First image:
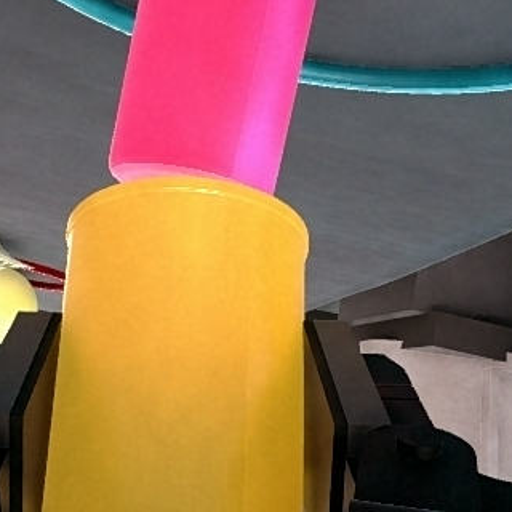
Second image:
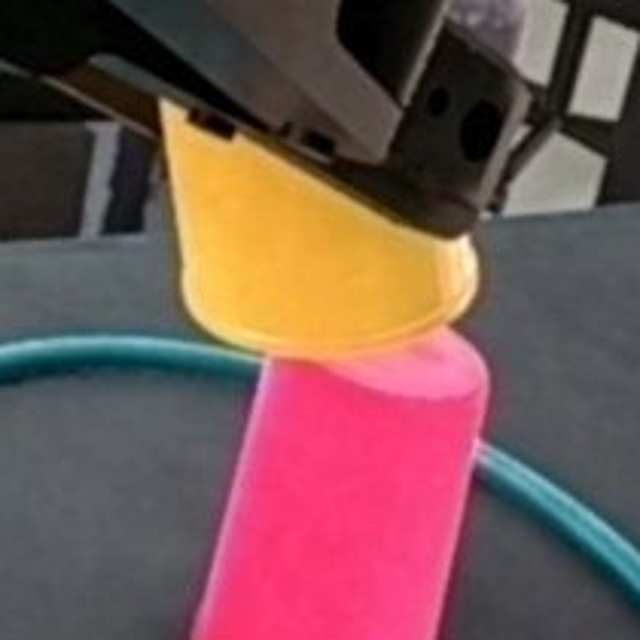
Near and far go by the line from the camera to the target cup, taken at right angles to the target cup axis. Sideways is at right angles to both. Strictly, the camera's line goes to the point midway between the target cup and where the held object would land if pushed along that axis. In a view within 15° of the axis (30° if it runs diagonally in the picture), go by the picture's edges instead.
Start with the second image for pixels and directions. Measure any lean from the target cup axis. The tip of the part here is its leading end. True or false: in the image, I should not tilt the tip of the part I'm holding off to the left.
False
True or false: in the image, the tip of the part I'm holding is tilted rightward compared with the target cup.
True
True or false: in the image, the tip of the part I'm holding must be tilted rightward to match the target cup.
False
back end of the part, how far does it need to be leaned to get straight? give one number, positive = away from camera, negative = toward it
+9°
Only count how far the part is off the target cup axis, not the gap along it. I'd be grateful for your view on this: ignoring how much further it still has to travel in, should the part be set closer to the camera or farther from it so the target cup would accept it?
farther
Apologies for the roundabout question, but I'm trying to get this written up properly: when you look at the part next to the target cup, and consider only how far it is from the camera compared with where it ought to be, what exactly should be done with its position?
Move it farther from the camera
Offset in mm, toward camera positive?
8 mm
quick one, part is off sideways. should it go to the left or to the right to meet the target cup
to the right
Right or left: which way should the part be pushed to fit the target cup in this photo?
It should be pushed to the right.
